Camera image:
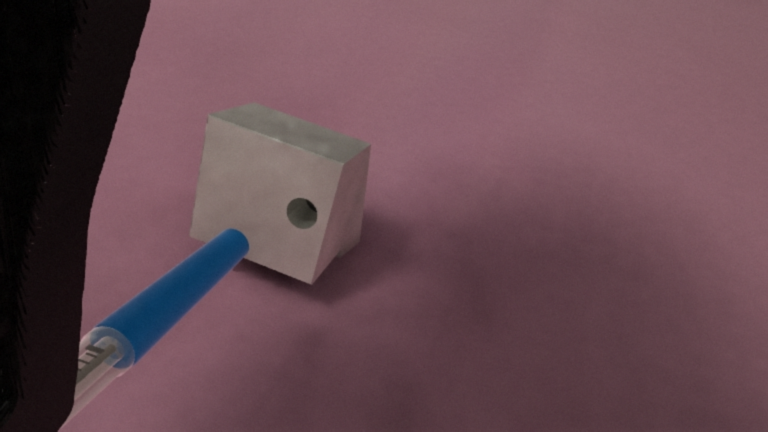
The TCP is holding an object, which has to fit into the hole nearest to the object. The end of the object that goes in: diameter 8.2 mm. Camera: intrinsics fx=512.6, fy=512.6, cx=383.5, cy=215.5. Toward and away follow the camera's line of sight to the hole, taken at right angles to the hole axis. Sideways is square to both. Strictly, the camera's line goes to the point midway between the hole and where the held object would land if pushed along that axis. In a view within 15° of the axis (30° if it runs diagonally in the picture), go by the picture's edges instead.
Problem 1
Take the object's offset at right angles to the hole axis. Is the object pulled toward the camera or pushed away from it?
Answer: pushed
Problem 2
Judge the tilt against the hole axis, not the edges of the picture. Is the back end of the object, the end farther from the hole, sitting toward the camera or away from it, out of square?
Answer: Away from it
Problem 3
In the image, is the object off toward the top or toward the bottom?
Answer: Top
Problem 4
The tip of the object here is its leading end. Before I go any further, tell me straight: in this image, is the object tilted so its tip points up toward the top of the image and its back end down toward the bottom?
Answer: Yes
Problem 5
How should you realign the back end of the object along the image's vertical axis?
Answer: Tilt it up
